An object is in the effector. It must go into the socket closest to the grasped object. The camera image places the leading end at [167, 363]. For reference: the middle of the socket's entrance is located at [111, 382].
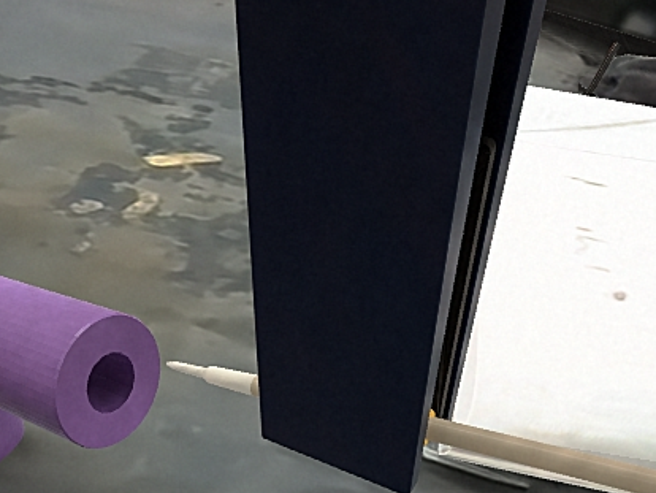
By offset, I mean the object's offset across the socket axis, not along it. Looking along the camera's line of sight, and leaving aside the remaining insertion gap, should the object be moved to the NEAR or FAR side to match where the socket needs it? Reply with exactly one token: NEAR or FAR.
NEAR

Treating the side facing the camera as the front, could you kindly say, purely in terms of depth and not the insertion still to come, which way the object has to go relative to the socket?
Toward the front

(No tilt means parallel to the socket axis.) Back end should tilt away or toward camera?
toward

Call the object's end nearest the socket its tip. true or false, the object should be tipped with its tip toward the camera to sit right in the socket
false

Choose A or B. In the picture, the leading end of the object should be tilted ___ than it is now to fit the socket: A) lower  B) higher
B

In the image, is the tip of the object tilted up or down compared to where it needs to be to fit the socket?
down
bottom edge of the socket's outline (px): [100, 412]
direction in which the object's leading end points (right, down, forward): [-0.84, -0.23, 0.50]

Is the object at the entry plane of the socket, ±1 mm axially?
no
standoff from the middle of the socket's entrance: 6.0 mm
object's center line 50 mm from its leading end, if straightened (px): [399, 443]
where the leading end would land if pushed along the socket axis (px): [145, 356]
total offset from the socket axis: 9.4 mm
